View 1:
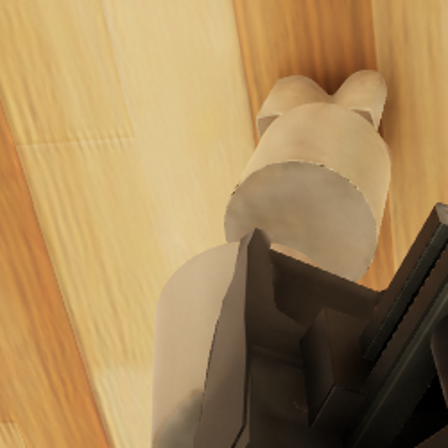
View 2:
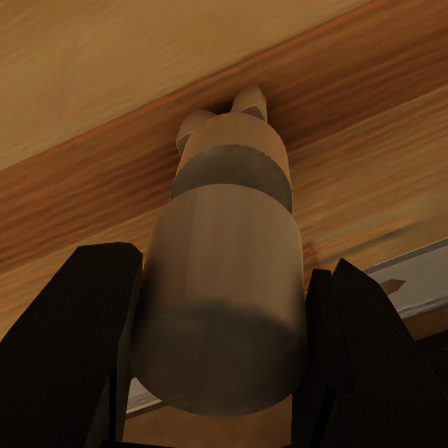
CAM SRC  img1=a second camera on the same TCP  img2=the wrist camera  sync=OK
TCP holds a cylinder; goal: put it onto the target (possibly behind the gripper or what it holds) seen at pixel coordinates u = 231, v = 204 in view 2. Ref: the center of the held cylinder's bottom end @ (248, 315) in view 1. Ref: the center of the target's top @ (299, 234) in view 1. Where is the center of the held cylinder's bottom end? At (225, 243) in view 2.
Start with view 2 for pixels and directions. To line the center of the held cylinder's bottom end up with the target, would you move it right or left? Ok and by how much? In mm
0.4 mm right
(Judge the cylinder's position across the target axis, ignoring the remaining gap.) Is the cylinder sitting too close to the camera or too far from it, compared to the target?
Too close
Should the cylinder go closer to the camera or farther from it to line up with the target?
Farther
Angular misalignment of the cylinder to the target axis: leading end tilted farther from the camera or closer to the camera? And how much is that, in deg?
16 deg closer
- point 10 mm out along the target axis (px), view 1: (290, 260)
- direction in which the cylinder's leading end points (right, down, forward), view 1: [-0.11, -0.63, 0.77]
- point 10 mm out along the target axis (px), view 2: (229, 220)
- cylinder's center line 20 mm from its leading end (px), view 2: (220, 317)
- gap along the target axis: 30.4 mm
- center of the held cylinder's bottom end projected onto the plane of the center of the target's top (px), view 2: (230, 190)
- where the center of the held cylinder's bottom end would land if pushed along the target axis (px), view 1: (282, 228)
